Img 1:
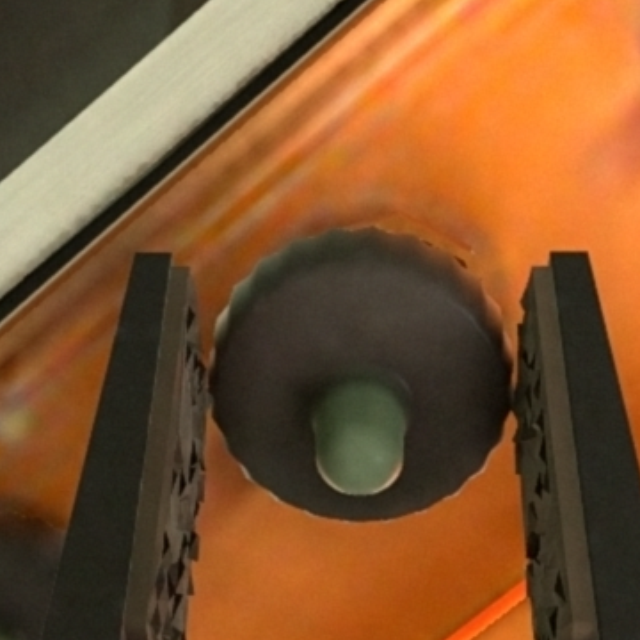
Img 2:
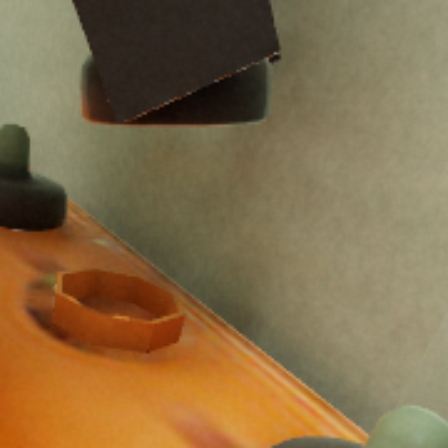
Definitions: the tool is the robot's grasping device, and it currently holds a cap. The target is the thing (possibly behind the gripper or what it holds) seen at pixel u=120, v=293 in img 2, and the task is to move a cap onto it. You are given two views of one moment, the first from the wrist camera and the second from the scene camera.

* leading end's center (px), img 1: [360, 360]
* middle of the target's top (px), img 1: [390, 322]
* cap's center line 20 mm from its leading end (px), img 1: [359, 448]
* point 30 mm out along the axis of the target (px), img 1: [393, 378]
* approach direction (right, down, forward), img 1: [0.06, -0.18, 0.98]
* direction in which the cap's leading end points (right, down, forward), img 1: [0.06, -0.40, 0.91]
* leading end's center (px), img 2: [175, 120]
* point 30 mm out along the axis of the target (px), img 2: [149, 142]
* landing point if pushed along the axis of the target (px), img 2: [139, 291]
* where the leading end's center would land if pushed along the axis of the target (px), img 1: [361, 298]
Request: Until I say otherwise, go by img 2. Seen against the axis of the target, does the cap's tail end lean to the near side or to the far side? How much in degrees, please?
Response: far side, 2°
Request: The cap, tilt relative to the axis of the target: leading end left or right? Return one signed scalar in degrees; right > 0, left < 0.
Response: 13
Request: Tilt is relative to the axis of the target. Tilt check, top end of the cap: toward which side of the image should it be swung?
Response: Right
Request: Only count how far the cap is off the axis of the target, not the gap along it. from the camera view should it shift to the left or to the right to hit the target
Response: to the left
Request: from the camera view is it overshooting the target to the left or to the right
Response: to the right
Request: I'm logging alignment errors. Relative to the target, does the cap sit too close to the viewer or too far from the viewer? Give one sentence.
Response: It sits too far from the viewer.
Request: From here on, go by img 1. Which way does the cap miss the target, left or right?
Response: left
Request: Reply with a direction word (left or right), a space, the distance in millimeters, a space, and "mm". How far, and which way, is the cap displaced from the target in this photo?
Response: left 4.1 mm
